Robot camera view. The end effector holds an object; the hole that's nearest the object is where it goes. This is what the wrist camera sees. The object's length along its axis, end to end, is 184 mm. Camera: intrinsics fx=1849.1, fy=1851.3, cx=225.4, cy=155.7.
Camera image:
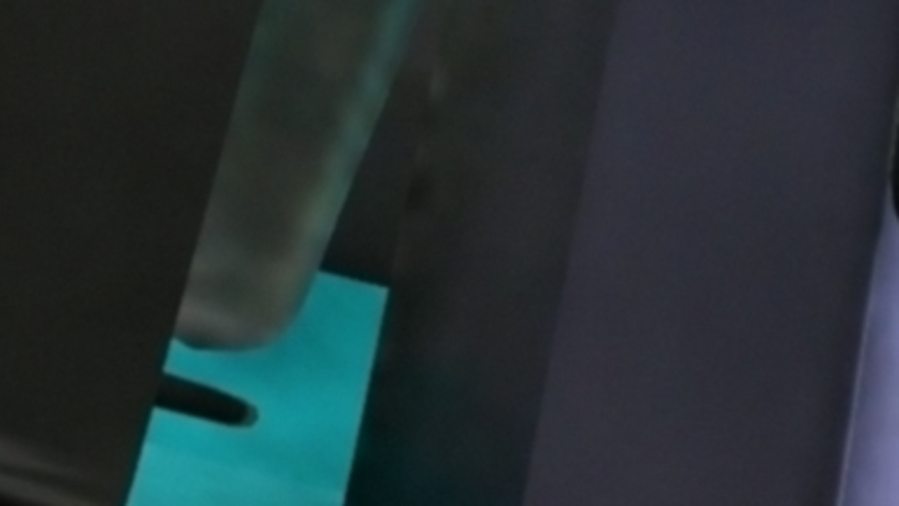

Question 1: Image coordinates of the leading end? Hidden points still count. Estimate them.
[173, 333]
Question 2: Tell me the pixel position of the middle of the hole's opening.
[154, 388]
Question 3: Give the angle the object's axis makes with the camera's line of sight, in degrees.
17.6
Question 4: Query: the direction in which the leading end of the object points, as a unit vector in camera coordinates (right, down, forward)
[-0.12, 0.38, 0.92]
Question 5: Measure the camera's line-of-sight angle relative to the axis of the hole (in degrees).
20.4
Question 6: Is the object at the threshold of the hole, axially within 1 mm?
no
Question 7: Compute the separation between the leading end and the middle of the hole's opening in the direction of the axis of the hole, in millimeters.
18.3
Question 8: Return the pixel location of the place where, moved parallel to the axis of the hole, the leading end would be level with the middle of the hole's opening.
[153, 415]
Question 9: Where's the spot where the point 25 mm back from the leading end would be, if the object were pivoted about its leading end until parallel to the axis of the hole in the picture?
[210, 185]
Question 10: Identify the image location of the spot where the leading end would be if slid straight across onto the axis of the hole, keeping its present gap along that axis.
[174, 304]
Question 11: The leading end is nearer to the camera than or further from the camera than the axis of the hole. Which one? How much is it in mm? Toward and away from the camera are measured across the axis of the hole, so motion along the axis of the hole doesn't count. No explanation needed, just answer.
2.3 mm nearer
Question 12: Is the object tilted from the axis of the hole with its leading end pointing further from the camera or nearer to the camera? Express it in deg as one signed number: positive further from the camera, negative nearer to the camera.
4.6
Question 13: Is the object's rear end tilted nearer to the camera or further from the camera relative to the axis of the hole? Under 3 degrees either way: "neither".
nearer
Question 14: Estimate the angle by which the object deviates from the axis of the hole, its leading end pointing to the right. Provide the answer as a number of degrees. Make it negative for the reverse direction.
-1.4
